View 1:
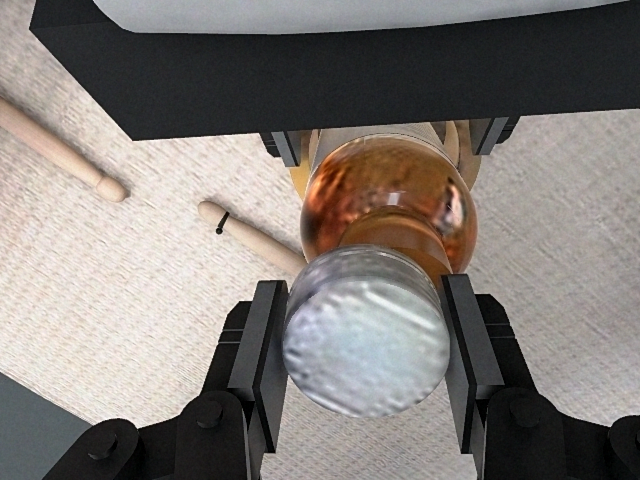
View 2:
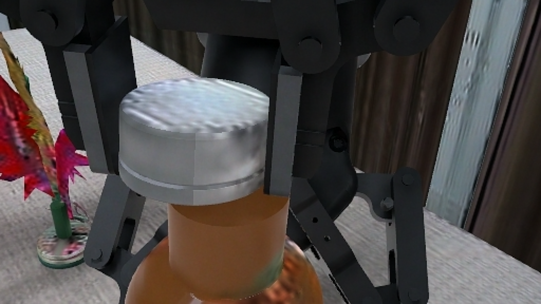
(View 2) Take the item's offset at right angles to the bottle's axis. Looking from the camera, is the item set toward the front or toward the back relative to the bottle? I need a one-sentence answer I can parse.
It is set toward the back.
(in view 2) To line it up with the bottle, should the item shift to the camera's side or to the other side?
the camera's side
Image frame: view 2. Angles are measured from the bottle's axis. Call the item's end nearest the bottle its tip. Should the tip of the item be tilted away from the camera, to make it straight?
Yes
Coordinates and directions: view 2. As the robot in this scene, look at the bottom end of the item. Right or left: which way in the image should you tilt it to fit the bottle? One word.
right
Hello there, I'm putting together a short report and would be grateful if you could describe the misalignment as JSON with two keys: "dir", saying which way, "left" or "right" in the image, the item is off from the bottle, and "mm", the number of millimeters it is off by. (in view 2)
{"dir": "left", "mm": 8.7}
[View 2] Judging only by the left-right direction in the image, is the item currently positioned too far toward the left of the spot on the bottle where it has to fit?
Yes
